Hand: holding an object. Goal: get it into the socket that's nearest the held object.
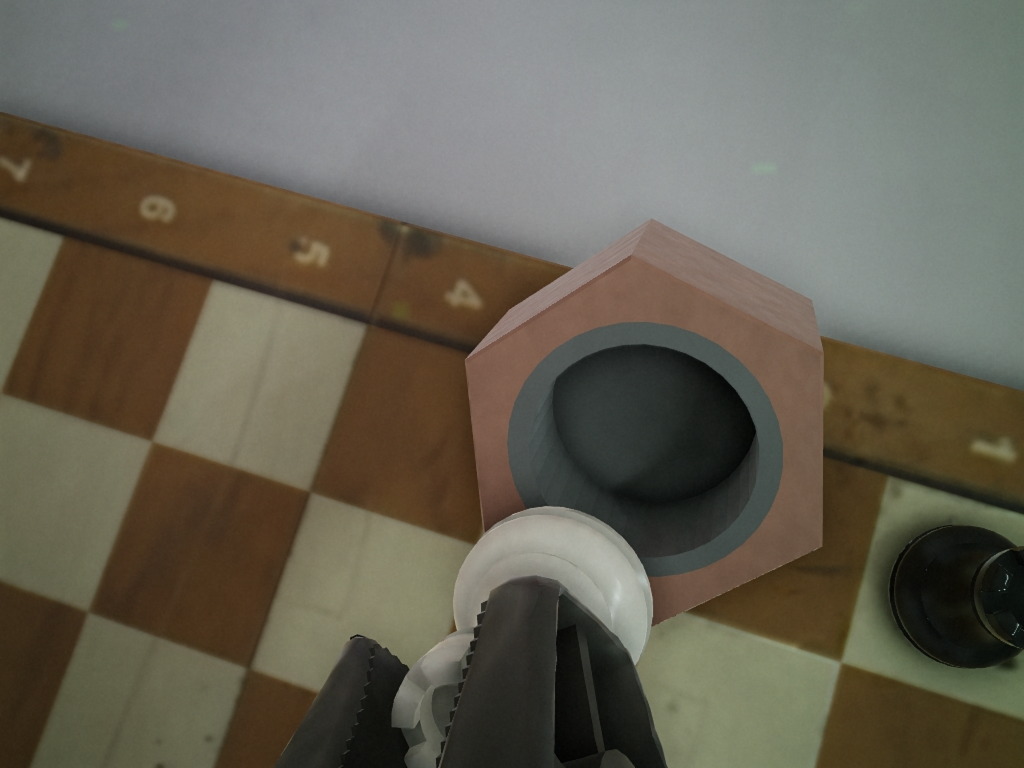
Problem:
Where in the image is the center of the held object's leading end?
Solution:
(558, 598)
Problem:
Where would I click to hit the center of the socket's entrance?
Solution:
(641, 454)
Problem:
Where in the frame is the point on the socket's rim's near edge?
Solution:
(674, 349)
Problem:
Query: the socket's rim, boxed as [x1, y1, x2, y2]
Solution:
[529, 344, 759, 557]
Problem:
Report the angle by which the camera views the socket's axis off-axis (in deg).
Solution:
23.3
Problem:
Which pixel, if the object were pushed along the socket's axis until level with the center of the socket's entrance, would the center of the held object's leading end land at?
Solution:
(578, 540)
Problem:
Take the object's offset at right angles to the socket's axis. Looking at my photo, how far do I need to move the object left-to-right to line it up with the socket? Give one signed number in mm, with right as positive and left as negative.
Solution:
+3.5 mm
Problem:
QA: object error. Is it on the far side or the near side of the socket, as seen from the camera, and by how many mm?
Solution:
Far side, 11.5 mm
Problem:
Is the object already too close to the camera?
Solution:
No
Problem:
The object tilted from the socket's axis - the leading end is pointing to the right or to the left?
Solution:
right
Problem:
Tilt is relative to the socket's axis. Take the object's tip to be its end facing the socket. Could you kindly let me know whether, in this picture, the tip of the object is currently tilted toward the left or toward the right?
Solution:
The tip is tilted toward the right.
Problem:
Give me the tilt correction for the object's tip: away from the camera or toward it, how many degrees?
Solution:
Toward the camera, 8.2°
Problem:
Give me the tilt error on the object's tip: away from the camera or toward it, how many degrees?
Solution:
Away from the camera, 8.2°
